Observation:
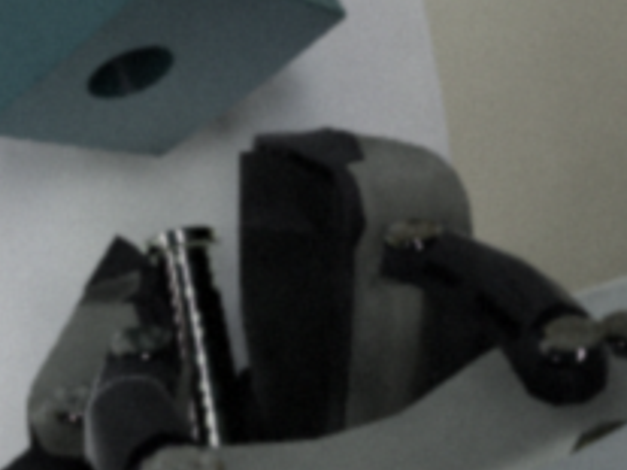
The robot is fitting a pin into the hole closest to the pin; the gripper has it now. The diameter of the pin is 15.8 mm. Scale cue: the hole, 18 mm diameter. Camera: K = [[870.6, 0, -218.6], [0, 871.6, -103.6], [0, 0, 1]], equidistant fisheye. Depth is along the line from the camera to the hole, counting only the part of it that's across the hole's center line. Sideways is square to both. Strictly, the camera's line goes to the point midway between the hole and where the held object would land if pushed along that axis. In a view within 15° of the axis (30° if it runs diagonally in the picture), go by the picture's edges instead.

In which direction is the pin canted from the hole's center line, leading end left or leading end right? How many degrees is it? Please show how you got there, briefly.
Leading end at (176, 242)
30 mm back along its center line: (205, 398)
If it were straight, that would be at (220, 395)
The difference has a component of 15.2 px left
At about 5.85 px/mm, that's 15.2 / 5.85 = 2.6 mm
Its rear end leans asin(2.6 / 30) = 5° that way, so its leading end points right
=> Right, 5°
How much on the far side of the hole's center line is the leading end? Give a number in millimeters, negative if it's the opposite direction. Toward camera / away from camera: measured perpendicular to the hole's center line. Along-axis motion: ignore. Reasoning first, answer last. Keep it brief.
Leading end at (176, 242), hole at (130, 73)
Gap along the axis ≈ 33.0 mm
Pushed straight in, it lands at (127, 92)
Its miss has a component of 16.3 px farther from the camera
Scale that way ≈ 2.22 px/mm
Offset = 16.3 / 2.22 = 7.3 mm
=> 7.3
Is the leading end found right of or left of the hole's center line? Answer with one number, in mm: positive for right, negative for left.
-1.9
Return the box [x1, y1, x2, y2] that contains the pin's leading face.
[135, 224, 217, 258]
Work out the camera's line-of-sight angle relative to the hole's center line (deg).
63°
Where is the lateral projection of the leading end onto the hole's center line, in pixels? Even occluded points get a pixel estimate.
(183, 228)
